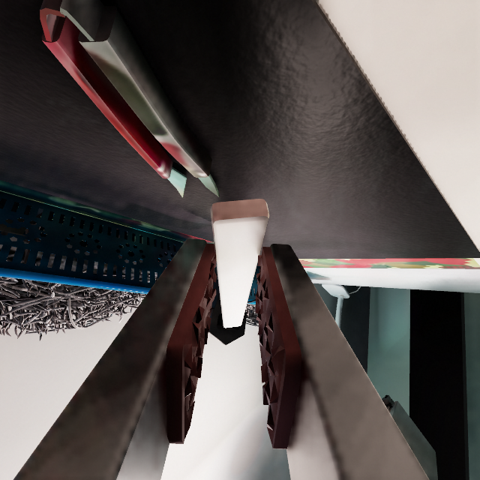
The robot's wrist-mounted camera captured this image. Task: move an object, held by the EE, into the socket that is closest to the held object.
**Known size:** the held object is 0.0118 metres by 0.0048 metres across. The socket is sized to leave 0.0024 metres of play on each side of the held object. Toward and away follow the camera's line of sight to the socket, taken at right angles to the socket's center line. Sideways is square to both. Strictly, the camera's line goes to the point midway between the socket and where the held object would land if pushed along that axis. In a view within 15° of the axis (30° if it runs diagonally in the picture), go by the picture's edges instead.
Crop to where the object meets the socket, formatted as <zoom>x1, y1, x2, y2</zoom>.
<zoom>200, 290, 300, 390</zoom>
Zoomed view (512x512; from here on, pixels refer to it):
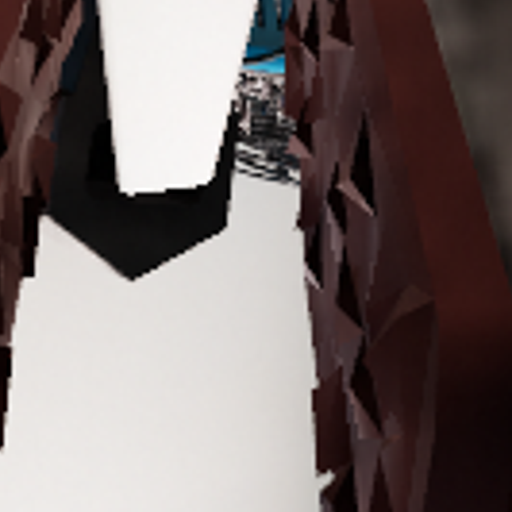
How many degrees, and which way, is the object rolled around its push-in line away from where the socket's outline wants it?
11.1° counterclockwise.
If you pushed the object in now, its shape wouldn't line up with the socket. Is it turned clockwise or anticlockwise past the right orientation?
It's turned anticlockwise past it.
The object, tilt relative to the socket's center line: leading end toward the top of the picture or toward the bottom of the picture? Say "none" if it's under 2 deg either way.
down
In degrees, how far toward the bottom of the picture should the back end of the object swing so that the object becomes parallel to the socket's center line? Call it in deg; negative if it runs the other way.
9.0
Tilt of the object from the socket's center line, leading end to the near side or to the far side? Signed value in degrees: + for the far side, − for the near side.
27.7
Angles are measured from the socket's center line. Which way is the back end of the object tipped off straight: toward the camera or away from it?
The back end is tipped toward the camera.
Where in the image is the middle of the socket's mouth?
x=148, y=164
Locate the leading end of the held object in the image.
x=164, y=170
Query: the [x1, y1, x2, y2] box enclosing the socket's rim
[83, 120, 209, 207]
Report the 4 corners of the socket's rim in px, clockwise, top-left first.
x=94, y=120, x=209, y=132, x=200, y=207, x=83, y=198
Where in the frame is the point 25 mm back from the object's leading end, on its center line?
x=167, y=132
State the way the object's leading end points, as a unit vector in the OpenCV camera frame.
[-0.04, 0.45, 0.89]
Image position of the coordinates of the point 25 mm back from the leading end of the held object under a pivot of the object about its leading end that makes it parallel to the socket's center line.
x=256, y=202
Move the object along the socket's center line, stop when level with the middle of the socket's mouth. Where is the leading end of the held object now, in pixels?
x=150, y=166
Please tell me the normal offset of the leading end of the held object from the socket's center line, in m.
0.000 m
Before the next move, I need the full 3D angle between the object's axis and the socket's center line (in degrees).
29.1 deg
